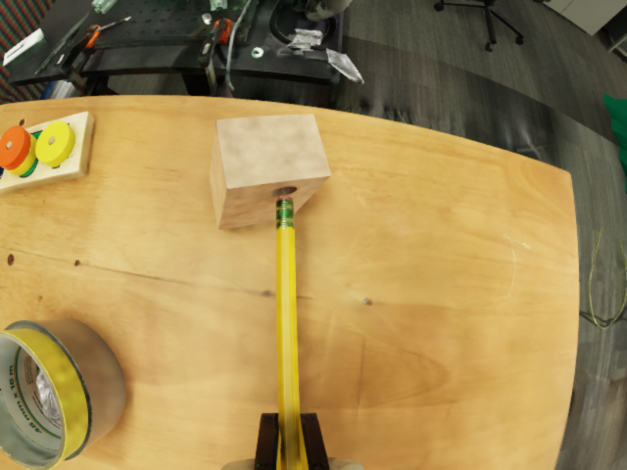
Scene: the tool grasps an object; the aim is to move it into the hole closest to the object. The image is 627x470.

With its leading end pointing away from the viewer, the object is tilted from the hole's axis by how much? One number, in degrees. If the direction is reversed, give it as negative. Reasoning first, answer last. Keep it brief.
If it were straight, the object would be seen about 73° from end-on
It's seen about 60° from end-on
Its rear end leans 73 - 60 = 13° toward the viewer, so its leading end points away from the viewer
Answer: 13
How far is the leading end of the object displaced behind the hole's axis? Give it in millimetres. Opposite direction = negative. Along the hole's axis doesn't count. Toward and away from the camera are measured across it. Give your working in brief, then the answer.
Leading end at [285, 196], hole at [283, 191]
Gap along the axis ≈ 1.1 mm
Pushed straight in, it lands at [284, 193]
Its miss has a component of 2.4 px away from the viewer
Scale that way ≈ 0.6 px/mm
Offset = 2.4 / 0.6 = 4.0 mm
Answer: 4.0
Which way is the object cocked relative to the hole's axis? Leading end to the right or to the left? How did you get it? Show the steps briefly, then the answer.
Leading end at [285, 196]
50 mm back along its center line: [285, 295]
If it were straight, that would be at [309, 294]
The difference has a component of 22.3 px to the left
At about 2.17 px/mm, that's 22.3 / 2.17 = 10.3 mm
Its rear end leans asin(10.3 / 50) = 12° that way, so its leading end points to the right
Answer: right
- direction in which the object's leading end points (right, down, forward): [-0.04, -0.92, 0.39]
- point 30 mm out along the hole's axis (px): [298, 251]
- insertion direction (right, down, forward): [-0.25, -0.96, 0.15]
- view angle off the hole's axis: 72°
